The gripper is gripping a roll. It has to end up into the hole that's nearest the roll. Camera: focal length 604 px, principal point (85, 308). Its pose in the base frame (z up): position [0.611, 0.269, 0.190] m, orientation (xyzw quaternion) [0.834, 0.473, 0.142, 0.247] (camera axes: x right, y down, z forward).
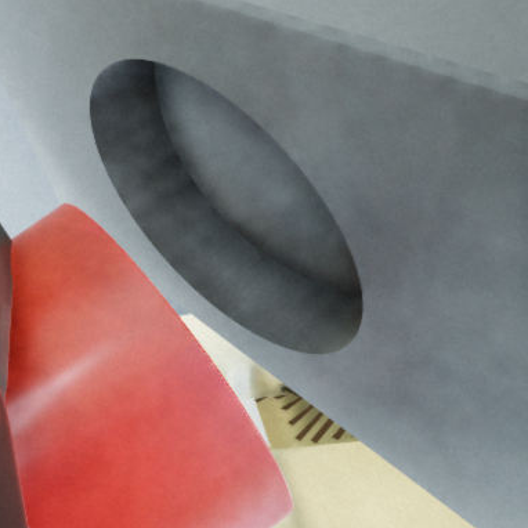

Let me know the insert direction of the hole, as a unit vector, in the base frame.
[0.00, 0.87, -0.50]

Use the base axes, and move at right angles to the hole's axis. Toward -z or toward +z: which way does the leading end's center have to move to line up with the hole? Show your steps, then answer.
Move toward the bottom of the picture ≈ -10.6 mm, along [0.83, 0.27, 0.48]
Move away from the viewer ≈ 1.0 mm, along [0.55, -0.42, -0.72]
z: -10.6 × 0.48 + 1.0 × -0.72 = -5.8 mm
Final answer: -z

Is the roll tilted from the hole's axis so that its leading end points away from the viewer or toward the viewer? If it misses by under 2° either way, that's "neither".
Toward

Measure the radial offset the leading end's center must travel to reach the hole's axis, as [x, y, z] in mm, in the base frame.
[-8.3, -3.3, -5.8]

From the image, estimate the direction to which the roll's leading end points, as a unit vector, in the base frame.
[0.04, 0.93, -0.37]

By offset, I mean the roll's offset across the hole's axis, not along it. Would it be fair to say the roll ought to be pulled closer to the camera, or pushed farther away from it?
pushed

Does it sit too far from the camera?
No.

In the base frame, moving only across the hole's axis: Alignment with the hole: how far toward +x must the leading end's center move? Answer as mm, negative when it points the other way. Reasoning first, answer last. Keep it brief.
Move toward the bottom of the picture ≈ -10.6 mm, along [0.83, 0.27, 0.48]
Move away from the viewer ≈ 1.0 mm, along [0.55, -0.42, -0.72]
x: -10.6 × 0.83 + 1.0 × 0.55 = -8.2 mm
Final answer: -8.2

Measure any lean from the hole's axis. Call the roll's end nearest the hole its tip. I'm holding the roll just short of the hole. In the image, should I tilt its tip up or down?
Up

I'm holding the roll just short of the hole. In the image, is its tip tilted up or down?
Down

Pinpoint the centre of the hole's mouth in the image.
(207, 220)

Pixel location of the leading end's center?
(167, 354)

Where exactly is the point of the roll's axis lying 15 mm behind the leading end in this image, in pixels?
(81, 417)

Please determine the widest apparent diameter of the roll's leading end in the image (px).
384 px

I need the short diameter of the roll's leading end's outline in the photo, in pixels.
53 px

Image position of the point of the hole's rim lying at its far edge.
(170, 265)

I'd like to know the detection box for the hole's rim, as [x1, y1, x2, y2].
[89, 58, 362, 354]

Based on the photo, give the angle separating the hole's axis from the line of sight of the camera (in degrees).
66°

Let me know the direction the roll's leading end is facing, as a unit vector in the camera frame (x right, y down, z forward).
[0.81, -0.58, 0.07]

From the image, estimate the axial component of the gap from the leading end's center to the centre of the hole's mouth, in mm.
18.7 mm

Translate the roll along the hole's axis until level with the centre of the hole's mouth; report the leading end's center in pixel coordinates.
(259, 271)
